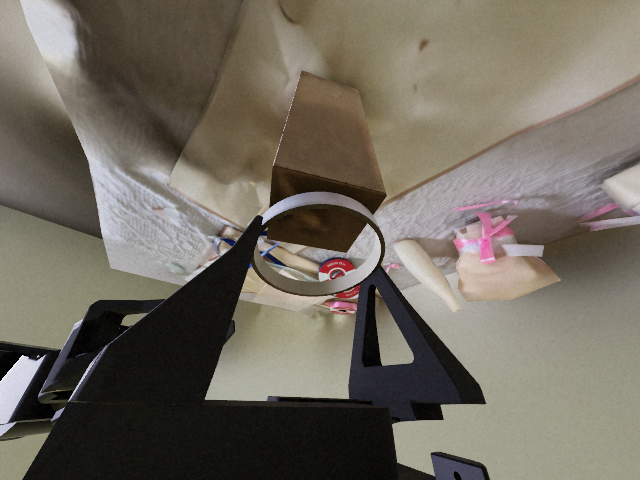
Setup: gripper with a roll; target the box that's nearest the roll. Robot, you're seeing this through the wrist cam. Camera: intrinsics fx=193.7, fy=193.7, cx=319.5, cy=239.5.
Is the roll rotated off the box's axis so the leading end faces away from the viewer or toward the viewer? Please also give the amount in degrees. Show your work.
Leading end at (317, 247)
10 mm back along its center line: (318, 259)
If it were straight, that would be at (316, 260)
The difference has a component of 1.6 px toward the viewer
At about 0.84 px/mm, that's 1.6 / 0.84 = 1.9 mm
Its rear end leans asin(1.9 / 10) = 11° that way, so its leading end points away from the viewer
So: away, 11°
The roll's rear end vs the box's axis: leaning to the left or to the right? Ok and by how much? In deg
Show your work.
Leading end at (317, 247)
10 mm back along its center line: (318, 259)
If it were straight, that would be at (316, 260)
The difference has a component of 1.3 px to the right
At about 1.62 px/mm, that's 1.3 / 1.62 = 0.8 mm
Its rear end leans asin(0.8 / 10) = 5° that way, so its leading end points to the left
So: right, 5°
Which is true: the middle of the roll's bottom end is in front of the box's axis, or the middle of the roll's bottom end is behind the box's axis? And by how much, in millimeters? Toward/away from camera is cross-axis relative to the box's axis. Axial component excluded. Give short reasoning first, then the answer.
Leading end at (317, 247), box at (318, 220)
Gap along the axis ≈ 13.2 mm
Pushed straight on, it lands at (318, 231)
Its miss has a component of 11.2 px away from the viewer
Scale that way ≈ 0.98 px/mm
Offset = 11.2 / 0.98 = 11.4 mm
So: behind, 11.4 mm
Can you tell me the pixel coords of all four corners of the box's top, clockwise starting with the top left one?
(271, 167), (387, 195), (346, 253), (266, 239)
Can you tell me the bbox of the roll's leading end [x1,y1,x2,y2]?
[253, 191, 379, 283]
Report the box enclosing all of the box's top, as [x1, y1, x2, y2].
[266, 167, 387, 253]
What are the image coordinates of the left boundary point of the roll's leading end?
(254, 248)
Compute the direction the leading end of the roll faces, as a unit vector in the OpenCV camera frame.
[-0.06, -0.68, 0.73]
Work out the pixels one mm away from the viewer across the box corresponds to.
1.1
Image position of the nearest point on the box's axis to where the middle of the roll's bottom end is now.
(317, 236)
